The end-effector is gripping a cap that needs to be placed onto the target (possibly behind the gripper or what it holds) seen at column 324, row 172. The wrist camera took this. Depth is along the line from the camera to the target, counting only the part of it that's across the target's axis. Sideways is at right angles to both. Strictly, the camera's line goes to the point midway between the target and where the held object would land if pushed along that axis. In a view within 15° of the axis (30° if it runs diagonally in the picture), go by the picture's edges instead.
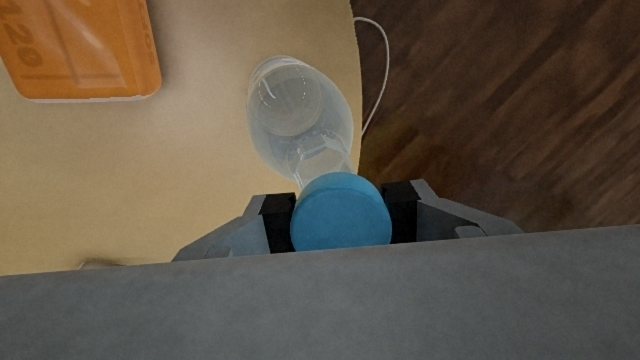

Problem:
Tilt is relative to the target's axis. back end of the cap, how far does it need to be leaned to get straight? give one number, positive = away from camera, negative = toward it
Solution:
+13°
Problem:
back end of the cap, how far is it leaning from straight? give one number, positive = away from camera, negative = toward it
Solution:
-13°
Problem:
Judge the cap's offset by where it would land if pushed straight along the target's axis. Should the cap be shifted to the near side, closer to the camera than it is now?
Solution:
Yes
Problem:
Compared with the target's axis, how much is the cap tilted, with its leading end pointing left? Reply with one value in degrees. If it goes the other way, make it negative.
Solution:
-9
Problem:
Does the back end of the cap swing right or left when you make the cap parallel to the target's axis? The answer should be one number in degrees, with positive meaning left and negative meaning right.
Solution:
-9
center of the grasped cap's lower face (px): (339, 213)
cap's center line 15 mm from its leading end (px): (340, 234)
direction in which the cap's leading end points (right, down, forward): [0.04, -0.31, 0.95]
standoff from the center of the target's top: 24 mm
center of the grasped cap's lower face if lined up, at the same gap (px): (339, 201)
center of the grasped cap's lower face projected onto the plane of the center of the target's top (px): (324, 183)
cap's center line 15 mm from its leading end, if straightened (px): (352, 239)
